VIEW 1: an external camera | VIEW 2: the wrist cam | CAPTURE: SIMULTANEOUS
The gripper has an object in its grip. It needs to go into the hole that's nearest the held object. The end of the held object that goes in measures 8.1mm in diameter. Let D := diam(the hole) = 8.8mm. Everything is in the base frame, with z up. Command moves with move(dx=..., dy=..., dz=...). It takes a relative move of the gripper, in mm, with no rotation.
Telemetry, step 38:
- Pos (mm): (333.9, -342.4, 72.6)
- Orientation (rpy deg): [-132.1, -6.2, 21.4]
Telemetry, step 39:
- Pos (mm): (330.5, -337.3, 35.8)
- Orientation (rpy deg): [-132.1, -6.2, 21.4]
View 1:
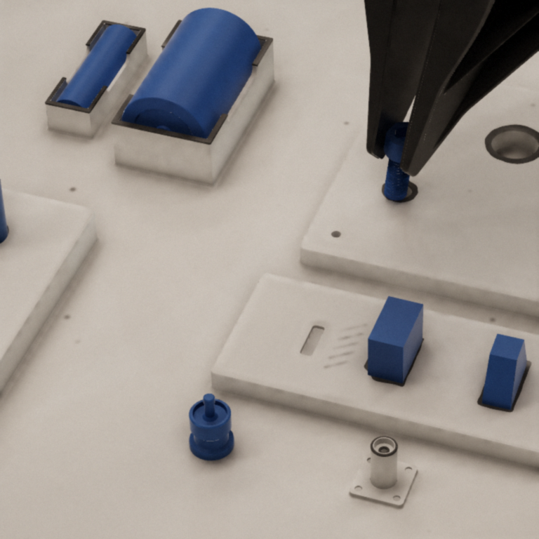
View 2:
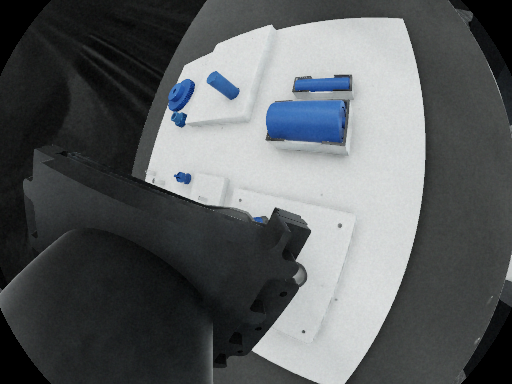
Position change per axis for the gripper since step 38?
(-3.4, 5.1, -36.8)
